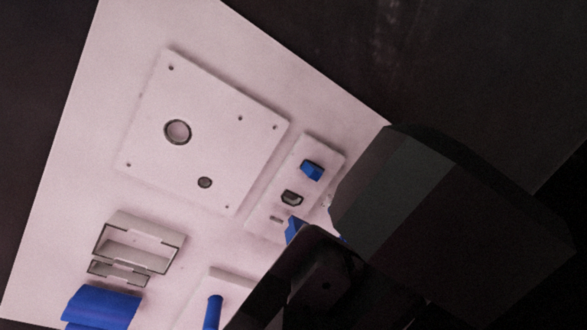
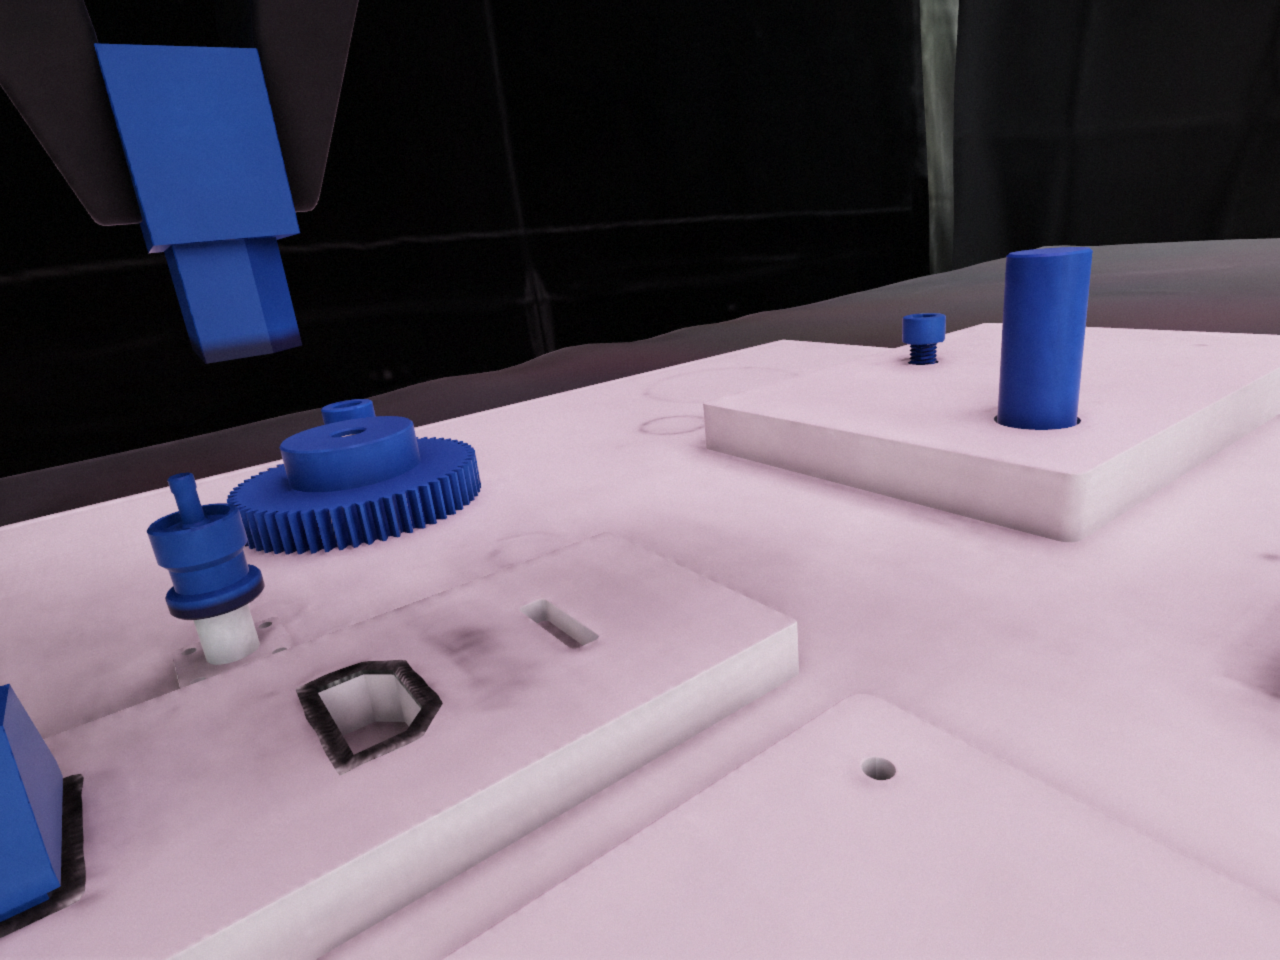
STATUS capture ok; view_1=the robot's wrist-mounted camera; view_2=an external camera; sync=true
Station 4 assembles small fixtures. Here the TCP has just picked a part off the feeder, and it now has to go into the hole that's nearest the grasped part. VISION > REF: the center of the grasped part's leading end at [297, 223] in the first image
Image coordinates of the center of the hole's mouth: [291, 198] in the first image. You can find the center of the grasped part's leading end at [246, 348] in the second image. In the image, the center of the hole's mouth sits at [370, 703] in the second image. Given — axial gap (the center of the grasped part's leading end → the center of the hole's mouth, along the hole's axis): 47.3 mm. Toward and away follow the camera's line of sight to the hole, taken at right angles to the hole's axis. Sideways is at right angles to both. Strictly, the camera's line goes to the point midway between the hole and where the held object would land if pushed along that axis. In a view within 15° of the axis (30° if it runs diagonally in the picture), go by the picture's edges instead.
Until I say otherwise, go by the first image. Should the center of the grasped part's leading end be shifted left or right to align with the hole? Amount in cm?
0.03 cm right
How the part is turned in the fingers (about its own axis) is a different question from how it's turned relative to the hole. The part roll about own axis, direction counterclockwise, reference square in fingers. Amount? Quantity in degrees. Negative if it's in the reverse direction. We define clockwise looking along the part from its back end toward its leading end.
-1
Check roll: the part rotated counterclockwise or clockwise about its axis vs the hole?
Clockwise
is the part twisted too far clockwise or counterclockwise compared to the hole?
clockwise
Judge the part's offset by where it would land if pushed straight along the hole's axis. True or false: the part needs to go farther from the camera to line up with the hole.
True
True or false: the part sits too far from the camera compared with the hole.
False
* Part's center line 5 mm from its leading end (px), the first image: [298, 226]
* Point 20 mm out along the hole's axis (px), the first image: [294, 209]
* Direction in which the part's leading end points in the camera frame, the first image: [-0.14, -0.38, 0.91]
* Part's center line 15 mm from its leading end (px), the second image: [205, 193]
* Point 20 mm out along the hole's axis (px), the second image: [334, 564]
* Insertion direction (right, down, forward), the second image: [0.10, 0.94, 0.32]
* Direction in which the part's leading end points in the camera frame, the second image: [0.10, 0.94, 0.32]
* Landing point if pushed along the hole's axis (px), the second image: [350, 731]
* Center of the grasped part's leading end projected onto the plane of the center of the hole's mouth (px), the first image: [290, 194]
